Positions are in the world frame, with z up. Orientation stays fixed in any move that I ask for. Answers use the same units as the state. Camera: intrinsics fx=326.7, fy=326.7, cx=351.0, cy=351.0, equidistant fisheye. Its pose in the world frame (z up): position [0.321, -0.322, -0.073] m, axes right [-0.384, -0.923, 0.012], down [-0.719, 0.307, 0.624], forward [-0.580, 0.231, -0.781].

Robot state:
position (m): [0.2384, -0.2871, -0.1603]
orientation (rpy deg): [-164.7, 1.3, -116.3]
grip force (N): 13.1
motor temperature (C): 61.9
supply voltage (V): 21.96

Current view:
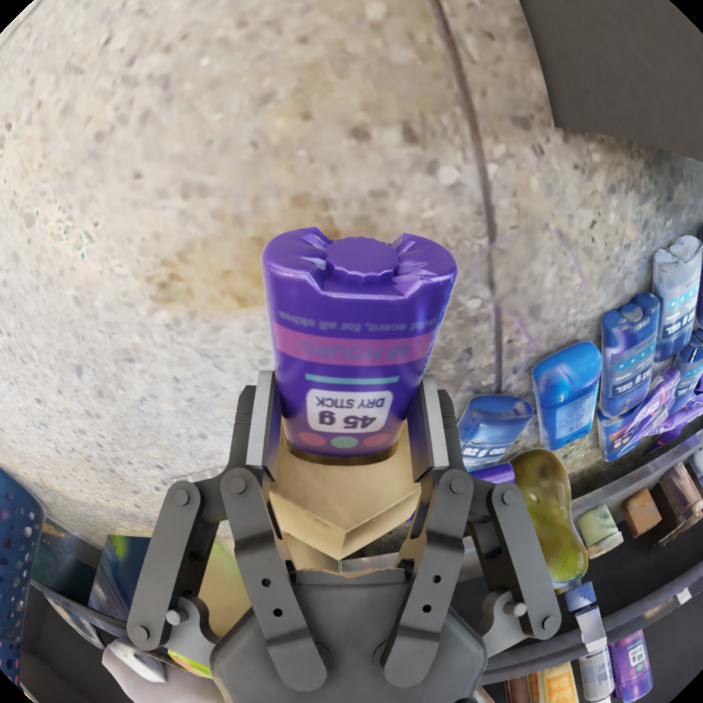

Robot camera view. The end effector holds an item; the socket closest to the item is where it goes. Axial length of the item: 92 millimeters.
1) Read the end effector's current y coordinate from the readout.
-0.2871 m
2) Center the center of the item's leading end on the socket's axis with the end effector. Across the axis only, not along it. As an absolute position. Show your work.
Now at [0.2384, -0.2871, -0.1603]
Move by [-0.0001, -0.0001, 0.0024]
x: 0.2384 - 0.0001 = 0.2383
y: -0.2871 - 0.0001 = -0.2872
z: -0.1603 + 0.0024 = -0.1579
So: [0.2383, -0.2872, -0.1579]
